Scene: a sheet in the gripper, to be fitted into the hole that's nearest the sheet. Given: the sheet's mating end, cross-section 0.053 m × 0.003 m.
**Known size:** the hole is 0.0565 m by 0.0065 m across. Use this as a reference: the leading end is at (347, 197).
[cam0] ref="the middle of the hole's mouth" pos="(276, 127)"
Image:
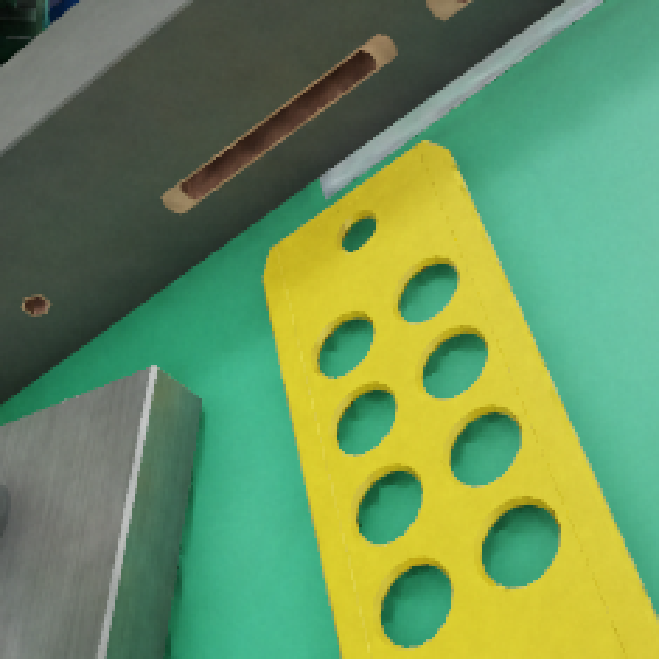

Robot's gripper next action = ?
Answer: Shift the sheet 11.8 mm to the left and 12.6 mm toward the viewer. Then slide it straight in.
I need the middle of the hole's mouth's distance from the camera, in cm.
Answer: 29.0 cm
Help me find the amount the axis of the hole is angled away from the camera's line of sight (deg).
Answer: 35.3°
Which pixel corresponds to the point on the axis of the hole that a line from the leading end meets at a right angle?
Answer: (286, 169)
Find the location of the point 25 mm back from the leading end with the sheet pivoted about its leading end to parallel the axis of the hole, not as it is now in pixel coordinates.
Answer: (368, 267)
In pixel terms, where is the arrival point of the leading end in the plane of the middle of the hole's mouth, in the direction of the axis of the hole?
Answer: (335, 155)
